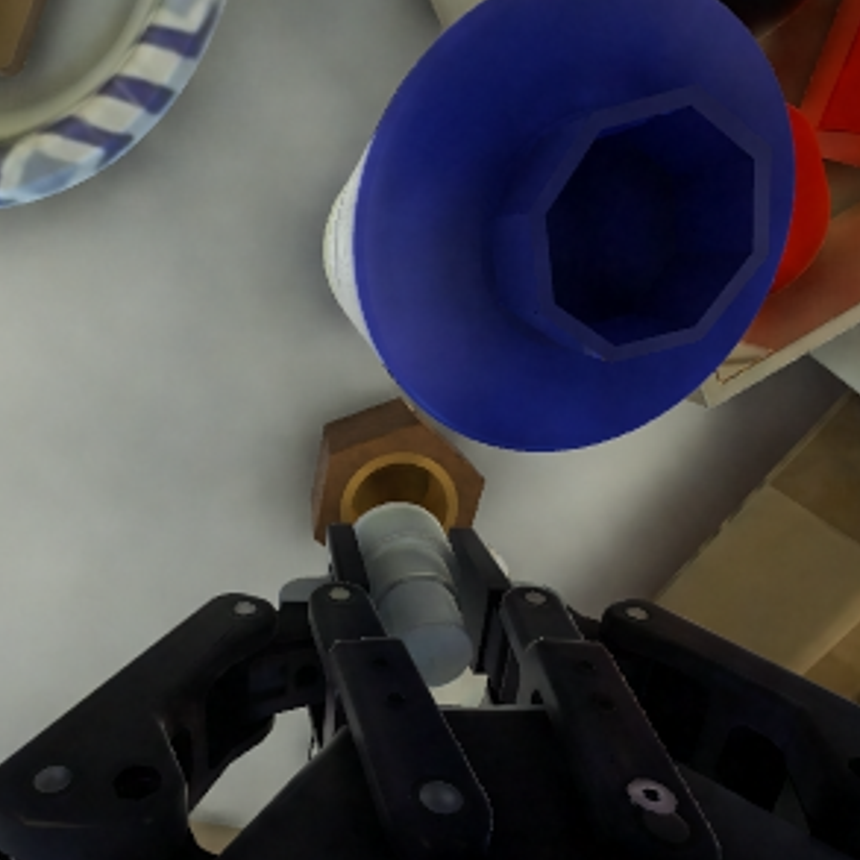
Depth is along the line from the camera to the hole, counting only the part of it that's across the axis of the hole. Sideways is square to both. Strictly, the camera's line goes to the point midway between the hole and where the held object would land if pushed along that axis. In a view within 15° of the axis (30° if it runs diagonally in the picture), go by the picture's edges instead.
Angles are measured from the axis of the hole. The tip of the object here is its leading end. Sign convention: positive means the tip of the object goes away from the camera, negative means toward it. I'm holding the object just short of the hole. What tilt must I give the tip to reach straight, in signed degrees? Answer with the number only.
4
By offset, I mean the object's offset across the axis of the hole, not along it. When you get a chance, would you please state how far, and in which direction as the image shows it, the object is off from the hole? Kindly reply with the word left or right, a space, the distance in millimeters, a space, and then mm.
left 5.1 mm
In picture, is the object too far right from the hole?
No
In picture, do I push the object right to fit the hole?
Yes
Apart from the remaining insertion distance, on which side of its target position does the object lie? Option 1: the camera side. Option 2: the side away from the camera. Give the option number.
2
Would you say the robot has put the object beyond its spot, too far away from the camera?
Yes
